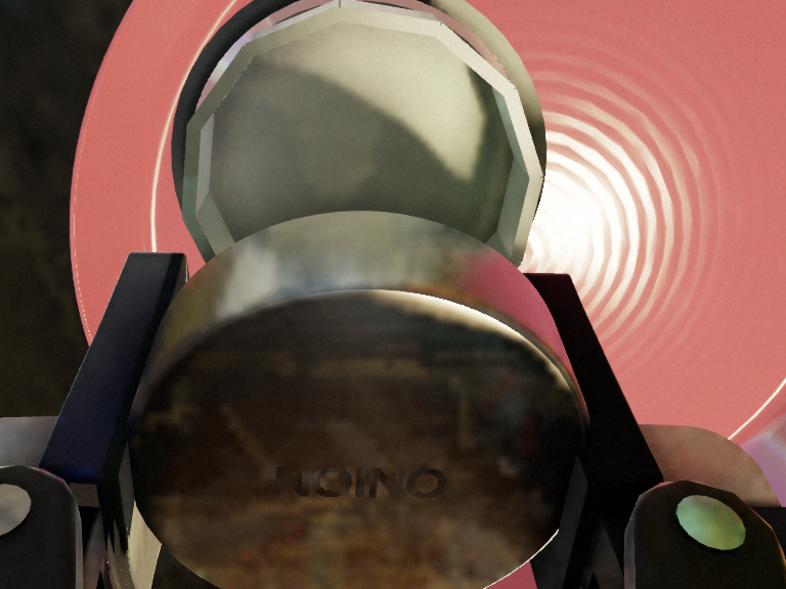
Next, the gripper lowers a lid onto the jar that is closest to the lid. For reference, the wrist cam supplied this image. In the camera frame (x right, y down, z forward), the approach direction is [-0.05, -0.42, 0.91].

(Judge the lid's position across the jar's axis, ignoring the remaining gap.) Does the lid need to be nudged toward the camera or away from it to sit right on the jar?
Toward it
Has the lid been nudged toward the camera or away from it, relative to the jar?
Away from it
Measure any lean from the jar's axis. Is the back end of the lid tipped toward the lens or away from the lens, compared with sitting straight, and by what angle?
Away from the lens, 8.5°
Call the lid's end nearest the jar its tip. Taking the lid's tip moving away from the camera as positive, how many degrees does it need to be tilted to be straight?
8.5°
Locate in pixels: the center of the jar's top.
[363, 197]
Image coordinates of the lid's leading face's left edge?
[153, 399]
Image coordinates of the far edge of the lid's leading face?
[364, 529]
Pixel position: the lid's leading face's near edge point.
[353, 209]
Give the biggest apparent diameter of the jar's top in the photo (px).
361 px
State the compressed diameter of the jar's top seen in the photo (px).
345 px
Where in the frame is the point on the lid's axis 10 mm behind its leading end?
[361, 459]
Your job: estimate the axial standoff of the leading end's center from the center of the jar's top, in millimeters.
7 mm
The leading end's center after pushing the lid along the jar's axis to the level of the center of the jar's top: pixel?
[358, 361]
